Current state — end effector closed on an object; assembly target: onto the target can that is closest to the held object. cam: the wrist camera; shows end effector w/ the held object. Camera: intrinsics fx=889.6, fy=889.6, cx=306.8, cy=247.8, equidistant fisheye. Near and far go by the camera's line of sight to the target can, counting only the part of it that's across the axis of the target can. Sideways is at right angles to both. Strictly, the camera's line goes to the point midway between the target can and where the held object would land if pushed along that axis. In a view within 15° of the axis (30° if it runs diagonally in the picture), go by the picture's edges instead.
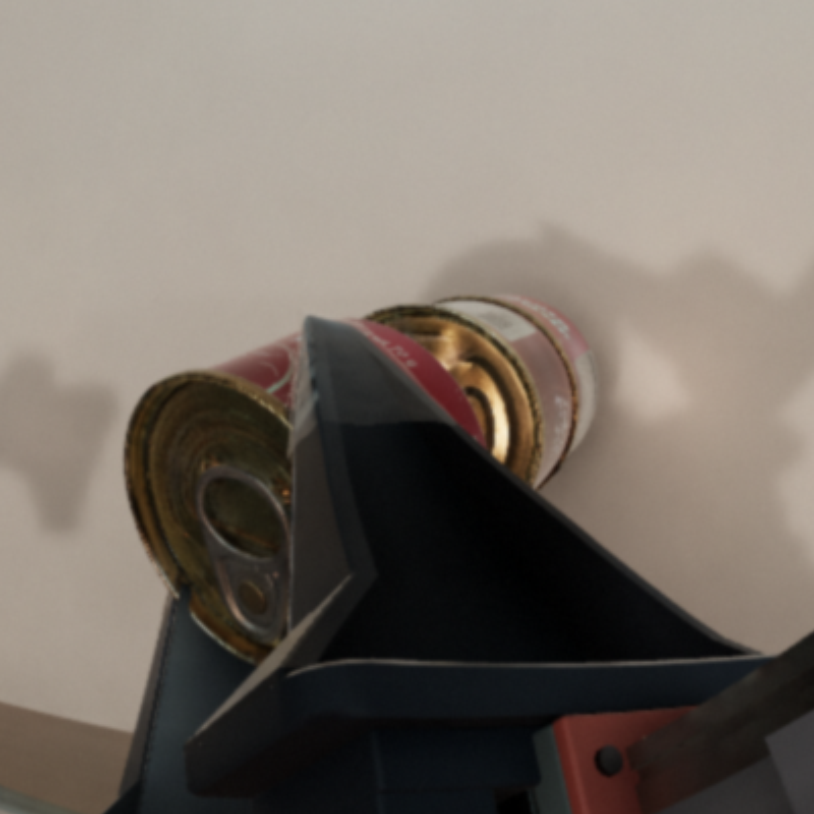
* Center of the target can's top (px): (416, 433)
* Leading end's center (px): (377, 449)
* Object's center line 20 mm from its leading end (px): (309, 491)
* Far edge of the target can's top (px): (315, 482)
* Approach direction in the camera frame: [0.47, 0.01, 0.88]
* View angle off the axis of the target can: 24°
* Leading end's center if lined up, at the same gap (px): (378, 451)
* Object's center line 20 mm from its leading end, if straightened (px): (329, 472)
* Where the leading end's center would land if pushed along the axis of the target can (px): (415, 430)
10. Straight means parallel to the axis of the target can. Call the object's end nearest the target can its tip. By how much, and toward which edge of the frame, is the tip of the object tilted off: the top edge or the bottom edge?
4° toward the top edge
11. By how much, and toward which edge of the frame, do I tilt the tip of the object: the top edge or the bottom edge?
4° toward the bottom edge
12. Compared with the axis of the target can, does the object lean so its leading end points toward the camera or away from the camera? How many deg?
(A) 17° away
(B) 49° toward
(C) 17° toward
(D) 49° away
C
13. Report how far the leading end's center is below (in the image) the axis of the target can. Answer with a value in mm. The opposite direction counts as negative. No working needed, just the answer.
-1
